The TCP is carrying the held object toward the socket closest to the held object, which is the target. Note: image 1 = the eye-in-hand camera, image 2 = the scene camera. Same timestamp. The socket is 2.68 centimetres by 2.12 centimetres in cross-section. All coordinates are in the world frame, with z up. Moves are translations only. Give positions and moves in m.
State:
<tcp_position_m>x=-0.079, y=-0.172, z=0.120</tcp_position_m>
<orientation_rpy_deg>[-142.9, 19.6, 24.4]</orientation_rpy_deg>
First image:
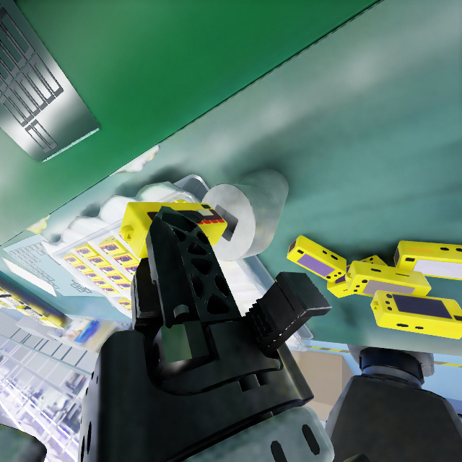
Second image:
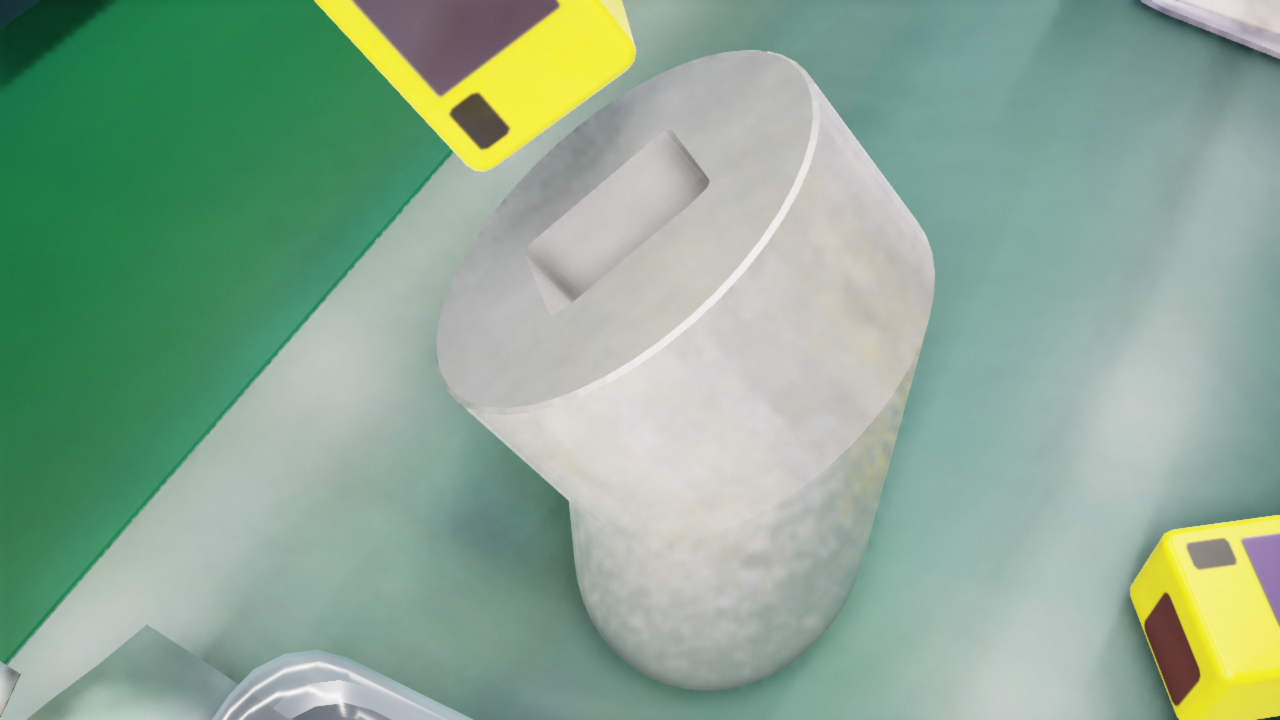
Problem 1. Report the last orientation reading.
[-142.9, 19.6, 24.4]
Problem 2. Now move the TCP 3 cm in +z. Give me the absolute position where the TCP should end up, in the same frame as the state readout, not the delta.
x=-0.079, y=-0.172, z=0.150
